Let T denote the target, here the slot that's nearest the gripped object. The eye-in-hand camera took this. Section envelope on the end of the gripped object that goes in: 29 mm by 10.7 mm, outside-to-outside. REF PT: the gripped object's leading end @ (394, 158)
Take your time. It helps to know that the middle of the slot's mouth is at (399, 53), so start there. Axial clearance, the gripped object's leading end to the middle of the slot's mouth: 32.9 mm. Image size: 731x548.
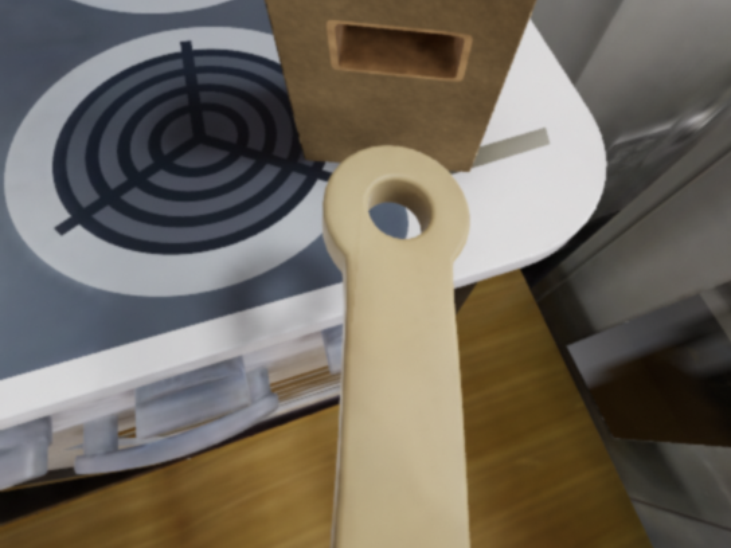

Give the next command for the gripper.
Twist the gripped object 7.8° counterclockwise, as seen from its rear end. Then slide it straight in.
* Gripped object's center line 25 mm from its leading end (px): (394, 265)
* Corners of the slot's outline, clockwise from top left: (334, 21), (466, 36), (455, 79), (338, 67)
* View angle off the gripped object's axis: 53.5°
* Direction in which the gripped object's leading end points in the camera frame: [-0.04, -0.91, 0.41]
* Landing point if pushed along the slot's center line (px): (398, 52)
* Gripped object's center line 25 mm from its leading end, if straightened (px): (390, 265)
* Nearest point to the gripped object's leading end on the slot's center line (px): (396, 158)
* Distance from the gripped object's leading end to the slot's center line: 0.3 mm
